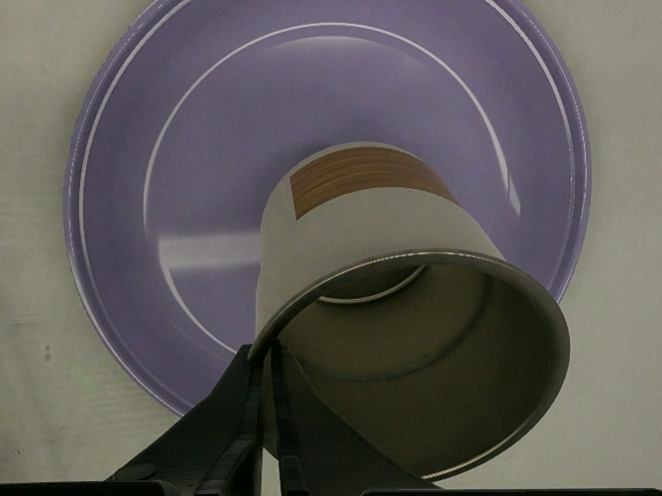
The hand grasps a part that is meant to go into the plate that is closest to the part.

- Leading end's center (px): (354, 229)
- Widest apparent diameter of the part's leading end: 187 px
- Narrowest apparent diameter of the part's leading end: 159 px
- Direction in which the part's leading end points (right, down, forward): [-0.07, -0.57, 0.82]
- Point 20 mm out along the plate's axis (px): (352, 249)
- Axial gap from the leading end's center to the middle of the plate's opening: 9.0 mm
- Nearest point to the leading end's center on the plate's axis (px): (345, 240)
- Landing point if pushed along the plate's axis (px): (348, 222)

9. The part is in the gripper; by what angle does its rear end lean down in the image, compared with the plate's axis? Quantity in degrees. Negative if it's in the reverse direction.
+15

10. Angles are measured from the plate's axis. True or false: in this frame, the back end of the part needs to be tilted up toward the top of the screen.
True

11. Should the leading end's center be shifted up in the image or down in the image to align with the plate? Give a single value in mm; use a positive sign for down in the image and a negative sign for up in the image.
+4.1

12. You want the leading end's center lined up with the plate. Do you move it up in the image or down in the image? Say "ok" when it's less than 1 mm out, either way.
Down

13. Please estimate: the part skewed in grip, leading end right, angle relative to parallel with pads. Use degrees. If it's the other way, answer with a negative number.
-1

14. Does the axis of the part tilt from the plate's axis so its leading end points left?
No

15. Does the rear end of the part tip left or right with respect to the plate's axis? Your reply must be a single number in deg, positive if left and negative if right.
+3
